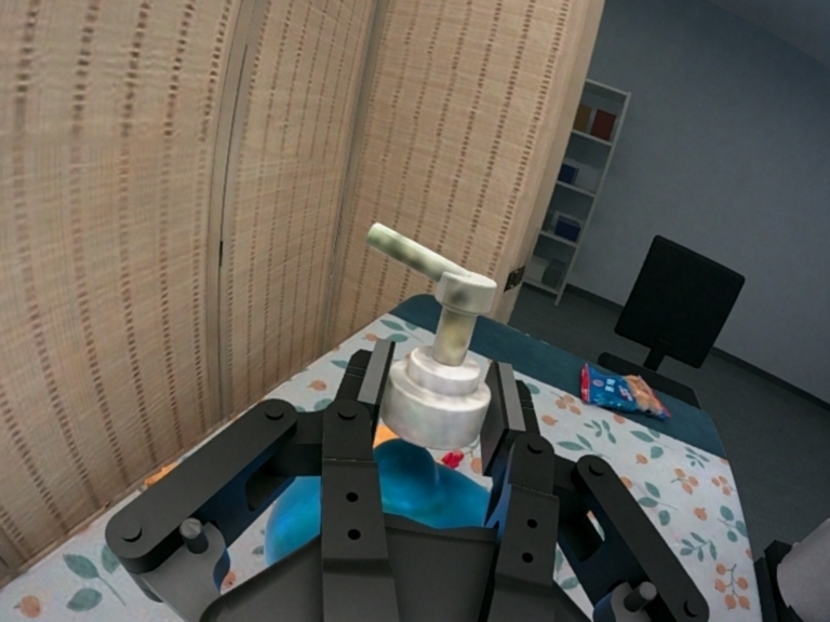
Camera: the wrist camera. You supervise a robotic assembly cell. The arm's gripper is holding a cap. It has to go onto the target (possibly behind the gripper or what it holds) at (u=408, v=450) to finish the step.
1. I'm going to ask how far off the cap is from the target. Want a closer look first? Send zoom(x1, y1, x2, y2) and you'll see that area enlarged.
zoom(270, 290, 510, 530)
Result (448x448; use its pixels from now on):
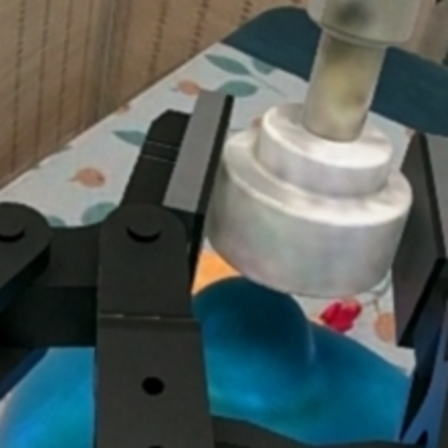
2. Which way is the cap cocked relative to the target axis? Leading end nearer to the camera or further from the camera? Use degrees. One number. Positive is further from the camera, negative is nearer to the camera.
-9
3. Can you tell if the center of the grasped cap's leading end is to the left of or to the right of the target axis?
right
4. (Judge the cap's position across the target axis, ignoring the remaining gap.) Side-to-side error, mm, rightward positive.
4 mm
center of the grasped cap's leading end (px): [297, 243]
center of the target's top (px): [258, 298]
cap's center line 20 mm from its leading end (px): [324, 150]
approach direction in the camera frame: [-0.24, 0.87, 0.44]
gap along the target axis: 17 mm
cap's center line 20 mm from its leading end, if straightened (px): [326, 160]
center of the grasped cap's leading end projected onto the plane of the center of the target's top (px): [275, 303]
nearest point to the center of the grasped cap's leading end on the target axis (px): [278, 238]
